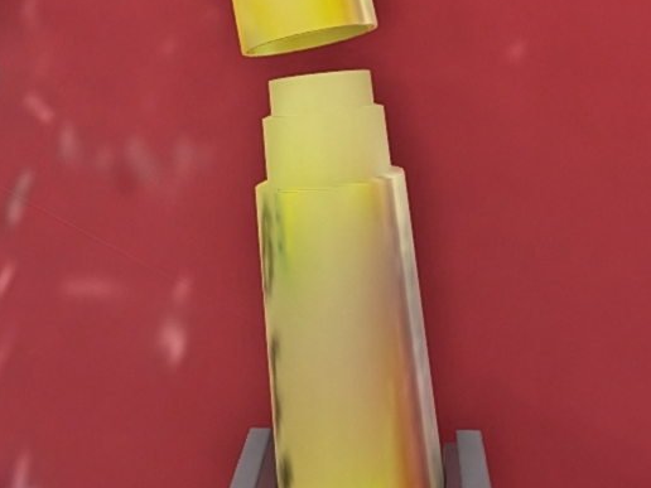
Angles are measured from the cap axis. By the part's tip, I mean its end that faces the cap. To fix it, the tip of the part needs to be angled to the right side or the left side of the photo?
It needs to be angled to the left side.

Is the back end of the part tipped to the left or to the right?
left
